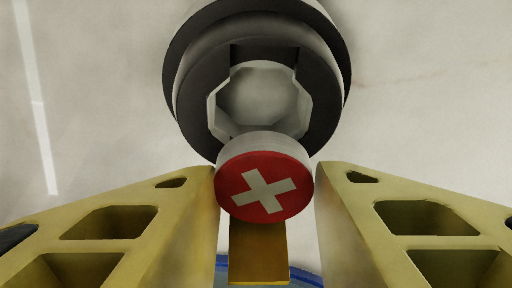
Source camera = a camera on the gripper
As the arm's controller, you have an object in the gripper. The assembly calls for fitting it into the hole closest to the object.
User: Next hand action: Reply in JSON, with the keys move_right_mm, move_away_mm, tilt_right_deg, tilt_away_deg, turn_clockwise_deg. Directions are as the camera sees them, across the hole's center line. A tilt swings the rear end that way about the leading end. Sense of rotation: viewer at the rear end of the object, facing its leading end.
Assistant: {"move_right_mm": 0.3, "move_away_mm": -8.2, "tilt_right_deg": 3, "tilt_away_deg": 2, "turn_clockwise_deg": 0}
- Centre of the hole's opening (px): [259, 110]
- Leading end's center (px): [263, 167]
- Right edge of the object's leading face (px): [310, 165]
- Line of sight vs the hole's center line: 34°
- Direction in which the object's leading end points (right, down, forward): [0.02, -0.62, 0.78]
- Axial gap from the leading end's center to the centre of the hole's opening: 11.6 mm
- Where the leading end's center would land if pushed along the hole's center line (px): [260, 136]
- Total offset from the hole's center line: 8.2 mm
